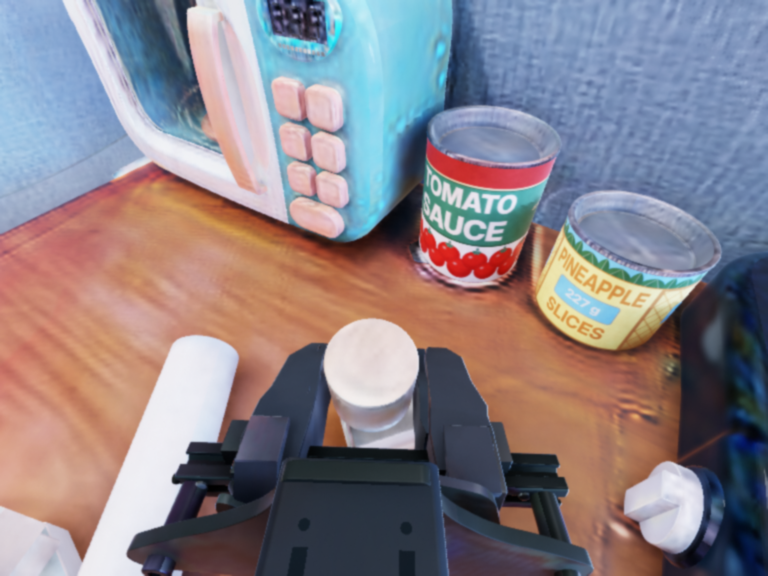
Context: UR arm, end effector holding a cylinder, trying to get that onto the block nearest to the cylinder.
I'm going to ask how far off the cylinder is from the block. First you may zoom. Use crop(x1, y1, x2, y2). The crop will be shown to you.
crop(260, 320, 450, 510)
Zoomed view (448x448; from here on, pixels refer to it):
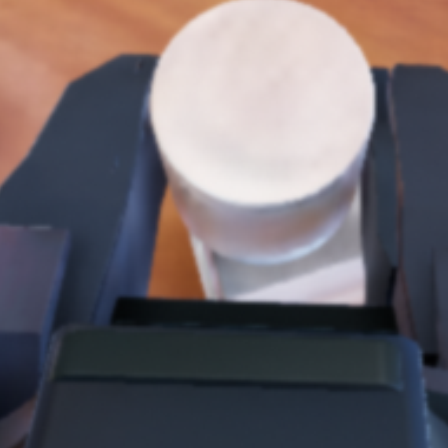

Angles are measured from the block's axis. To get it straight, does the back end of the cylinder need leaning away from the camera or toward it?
Away from the camera

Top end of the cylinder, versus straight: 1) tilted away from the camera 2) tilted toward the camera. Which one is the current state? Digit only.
2
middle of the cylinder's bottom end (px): (264, 168)
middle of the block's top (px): (290, 187)
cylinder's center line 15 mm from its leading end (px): (263, 133)
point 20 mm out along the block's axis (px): (293, 124)
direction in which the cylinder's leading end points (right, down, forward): [-0.02, 0.56, 0.83]
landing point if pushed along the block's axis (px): (264, 190)
